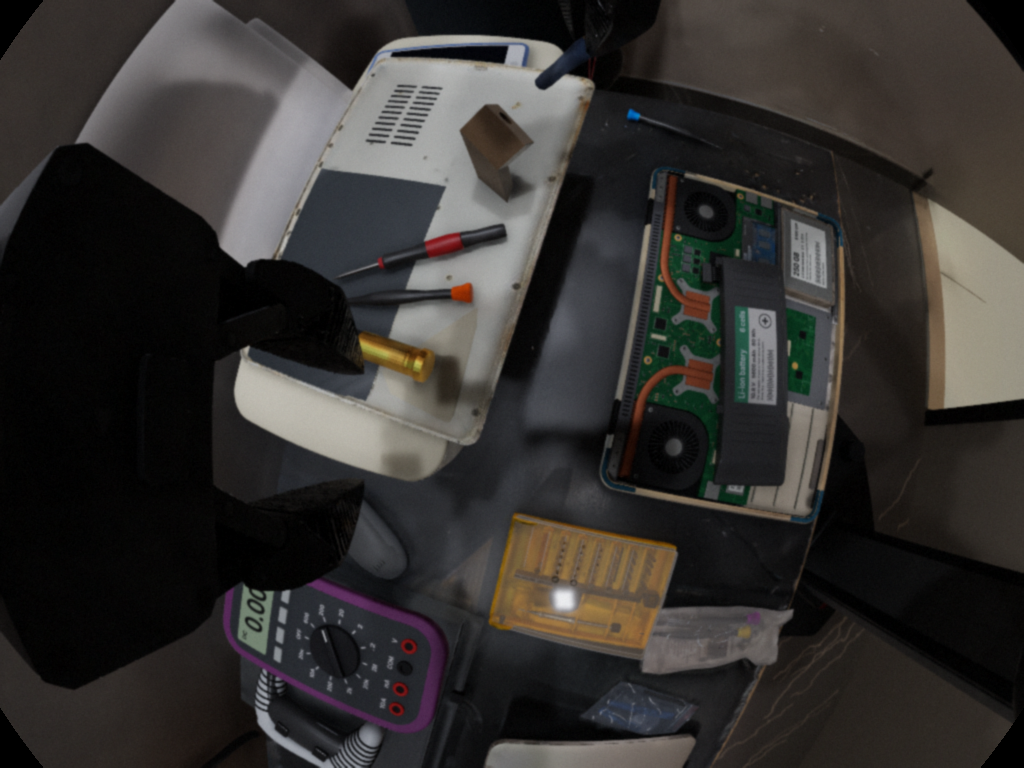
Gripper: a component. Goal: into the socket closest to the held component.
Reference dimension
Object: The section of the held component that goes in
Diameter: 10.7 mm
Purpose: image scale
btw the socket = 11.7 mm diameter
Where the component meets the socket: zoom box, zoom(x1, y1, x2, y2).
zoom(460, 30, 590, 160)
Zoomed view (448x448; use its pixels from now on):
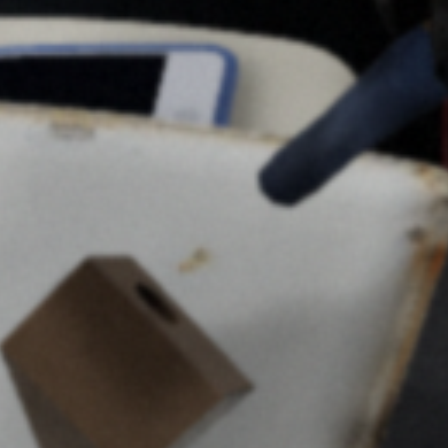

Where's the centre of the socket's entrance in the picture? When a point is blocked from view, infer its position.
(157, 304)

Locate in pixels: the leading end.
(267, 196)

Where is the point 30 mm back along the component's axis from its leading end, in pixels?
(388, 96)

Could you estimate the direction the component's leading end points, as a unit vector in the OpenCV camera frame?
[-0.70, 0.42, 0.58]

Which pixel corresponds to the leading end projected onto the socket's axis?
(274, 199)

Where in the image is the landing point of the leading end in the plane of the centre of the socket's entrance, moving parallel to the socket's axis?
(149, 303)

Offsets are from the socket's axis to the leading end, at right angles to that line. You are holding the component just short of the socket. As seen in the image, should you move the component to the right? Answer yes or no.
Yes

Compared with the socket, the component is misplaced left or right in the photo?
Left

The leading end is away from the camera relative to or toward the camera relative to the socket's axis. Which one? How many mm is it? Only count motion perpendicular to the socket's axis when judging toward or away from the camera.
Can't tell exactly from this view: probably between 14.0 mm toward and 1.0 mm toward. I'd look again from closer, or from another side.
